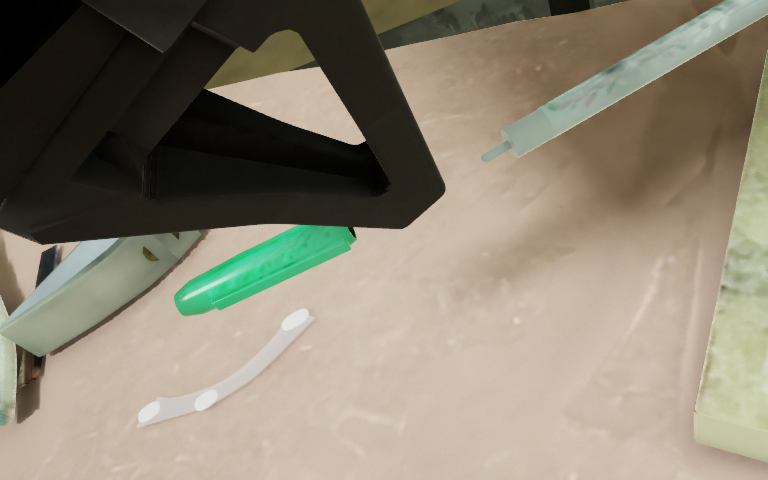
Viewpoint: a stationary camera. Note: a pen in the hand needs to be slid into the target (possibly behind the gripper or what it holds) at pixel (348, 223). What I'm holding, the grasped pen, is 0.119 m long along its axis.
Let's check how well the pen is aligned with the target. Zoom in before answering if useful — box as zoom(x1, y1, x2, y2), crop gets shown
zoom(250, 0, 650, 400)
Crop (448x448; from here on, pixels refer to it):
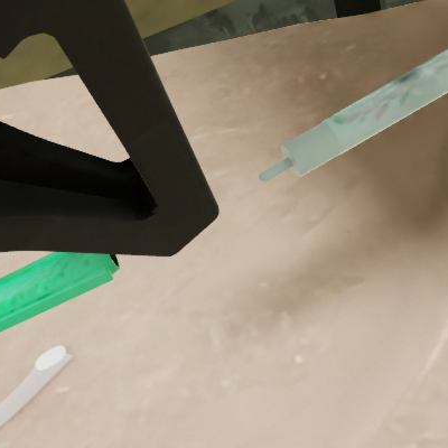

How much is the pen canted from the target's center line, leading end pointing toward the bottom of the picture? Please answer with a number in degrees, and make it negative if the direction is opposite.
+4

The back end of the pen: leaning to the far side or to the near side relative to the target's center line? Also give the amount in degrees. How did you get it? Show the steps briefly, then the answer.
If it were straight, the pen would be seen about 95° from end-on
It's seen about 101° from end-on
Its back end leans 101 - 95 = 6° to the far side, so its leading end points to the near side
Answer: far side, 6°

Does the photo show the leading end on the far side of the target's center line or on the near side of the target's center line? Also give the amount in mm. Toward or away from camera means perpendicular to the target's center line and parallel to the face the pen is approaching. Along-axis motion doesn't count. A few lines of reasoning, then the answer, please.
Leading end at (259, 179), target at (110, 250)
Gap along the axis ≈ 33.8 mm
Pushed straight in, it lands at (109, 252)
Its miss has a component of 1.9 px to the near side
Scale that way ≈ 0.72 px/mm
Offset = 1.9 / 0.72 = 2.6 mm
Answer: near side, 2.6 mm
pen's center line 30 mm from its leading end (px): (390, 104)
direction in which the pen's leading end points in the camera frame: [-0.87, 0.50, 0.02]
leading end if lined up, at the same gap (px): (257, 179)
